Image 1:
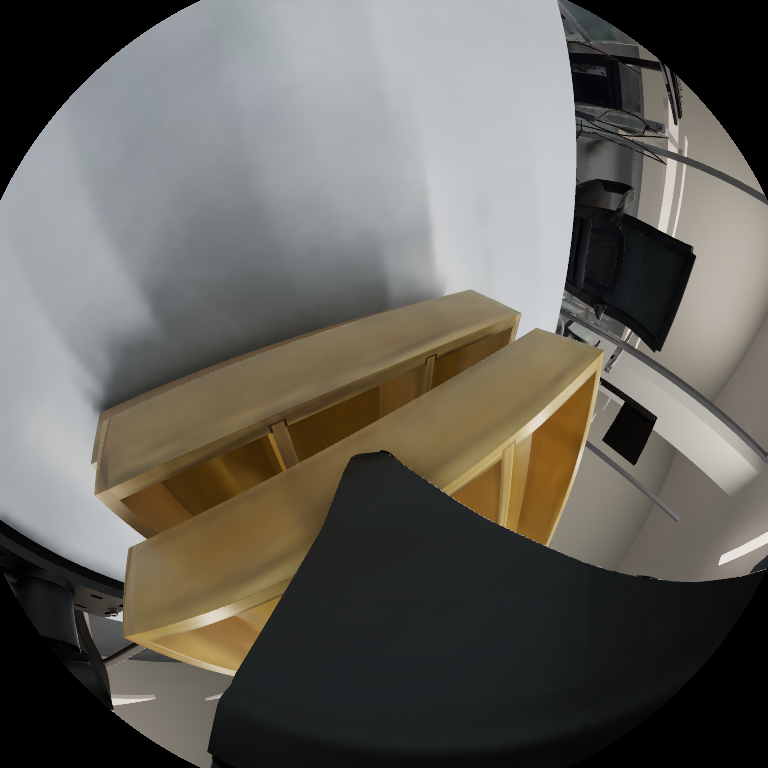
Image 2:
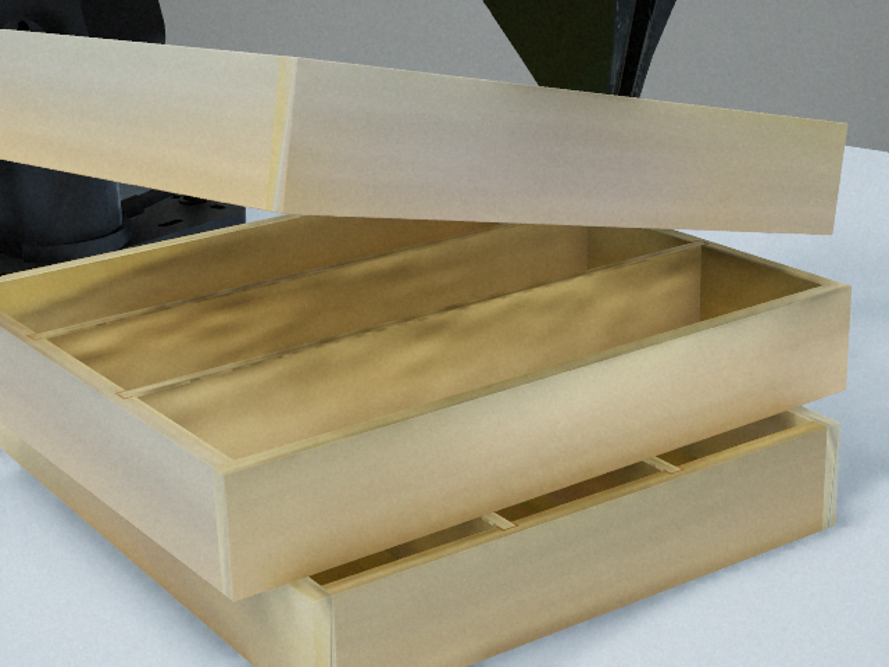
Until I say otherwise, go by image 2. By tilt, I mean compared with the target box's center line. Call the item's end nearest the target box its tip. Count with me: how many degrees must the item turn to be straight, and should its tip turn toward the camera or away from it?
12 degrees, away from the camera.

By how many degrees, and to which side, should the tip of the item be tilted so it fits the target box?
8° to the right

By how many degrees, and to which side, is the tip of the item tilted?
8° to the left

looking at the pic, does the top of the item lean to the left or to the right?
right

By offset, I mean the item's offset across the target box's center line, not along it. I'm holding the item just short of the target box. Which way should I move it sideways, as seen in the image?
Right.

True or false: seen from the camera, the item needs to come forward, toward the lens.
False

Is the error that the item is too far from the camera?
No
